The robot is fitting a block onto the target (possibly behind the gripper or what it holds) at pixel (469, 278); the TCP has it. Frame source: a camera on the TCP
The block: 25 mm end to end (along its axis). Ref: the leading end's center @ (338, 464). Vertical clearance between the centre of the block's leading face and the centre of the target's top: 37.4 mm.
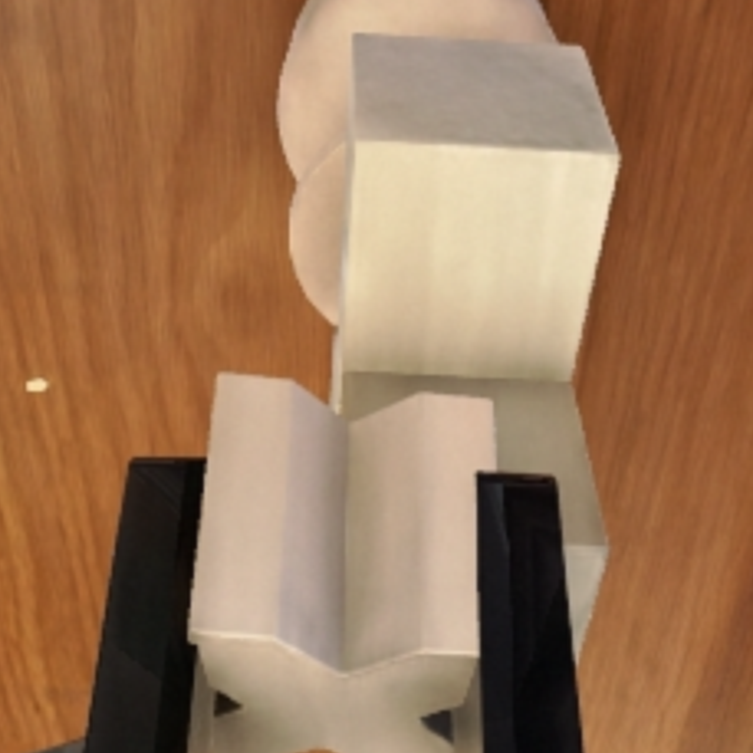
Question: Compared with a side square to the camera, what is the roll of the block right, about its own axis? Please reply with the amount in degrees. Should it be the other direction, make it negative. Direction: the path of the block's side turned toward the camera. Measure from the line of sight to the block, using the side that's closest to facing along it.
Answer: 6

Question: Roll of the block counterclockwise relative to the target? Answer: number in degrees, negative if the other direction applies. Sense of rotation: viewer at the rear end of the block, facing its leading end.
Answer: -5

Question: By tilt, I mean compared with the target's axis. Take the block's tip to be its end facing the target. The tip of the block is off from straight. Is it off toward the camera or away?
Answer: toward

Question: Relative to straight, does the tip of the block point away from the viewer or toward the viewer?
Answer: toward

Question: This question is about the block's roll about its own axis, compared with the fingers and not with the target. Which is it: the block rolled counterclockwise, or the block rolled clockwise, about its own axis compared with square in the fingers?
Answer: Clockwise

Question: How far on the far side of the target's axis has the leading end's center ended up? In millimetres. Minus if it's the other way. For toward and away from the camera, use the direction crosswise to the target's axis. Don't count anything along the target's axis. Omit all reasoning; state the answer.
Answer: -5.7

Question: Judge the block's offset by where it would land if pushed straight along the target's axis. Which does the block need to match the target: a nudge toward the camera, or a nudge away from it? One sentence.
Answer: It needs a nudge away from the camera.

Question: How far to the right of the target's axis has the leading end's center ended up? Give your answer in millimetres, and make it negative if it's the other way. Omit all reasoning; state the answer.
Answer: -14.2

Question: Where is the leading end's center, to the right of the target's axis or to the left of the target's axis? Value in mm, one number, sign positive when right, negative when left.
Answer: -14.2

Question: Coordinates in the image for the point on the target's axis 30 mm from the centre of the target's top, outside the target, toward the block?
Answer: (487, 450)

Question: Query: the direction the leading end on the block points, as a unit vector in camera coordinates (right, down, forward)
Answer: [0.03, -0.79, 0.61]

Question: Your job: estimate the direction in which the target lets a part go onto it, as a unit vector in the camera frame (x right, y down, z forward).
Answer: [0.02, -0.66, 0.76]

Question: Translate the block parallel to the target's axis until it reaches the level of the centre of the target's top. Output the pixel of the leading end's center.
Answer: (345, 243)

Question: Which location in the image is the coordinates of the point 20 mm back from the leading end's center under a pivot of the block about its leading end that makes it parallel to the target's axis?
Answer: (333, 633)
